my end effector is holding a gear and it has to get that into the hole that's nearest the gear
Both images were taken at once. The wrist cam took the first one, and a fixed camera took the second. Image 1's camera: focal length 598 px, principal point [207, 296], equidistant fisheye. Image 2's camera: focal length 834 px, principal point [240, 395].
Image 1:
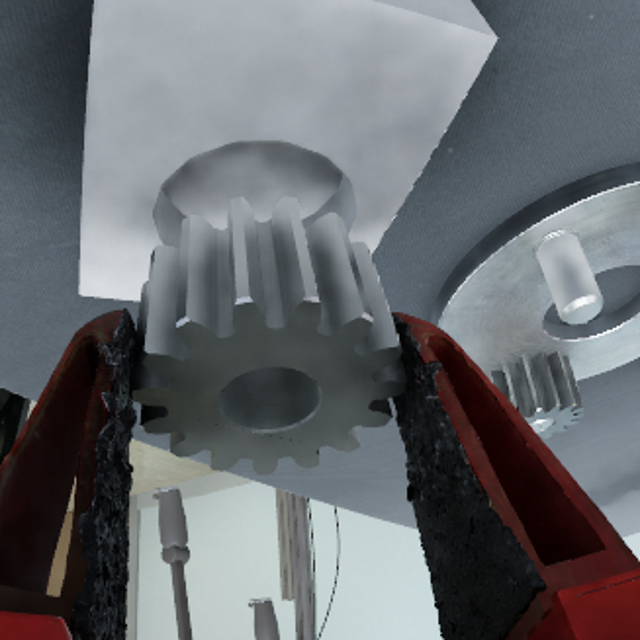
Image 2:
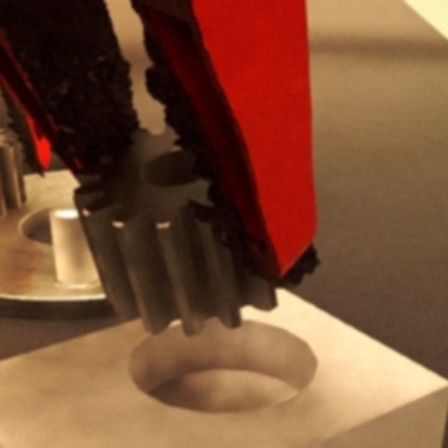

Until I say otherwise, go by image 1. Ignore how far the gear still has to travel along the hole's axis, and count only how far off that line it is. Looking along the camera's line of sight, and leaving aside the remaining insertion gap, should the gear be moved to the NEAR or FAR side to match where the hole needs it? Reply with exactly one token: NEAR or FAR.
FAR
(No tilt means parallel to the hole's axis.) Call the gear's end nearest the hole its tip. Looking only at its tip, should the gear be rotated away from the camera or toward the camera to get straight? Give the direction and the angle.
Toward the camera, 13.9°
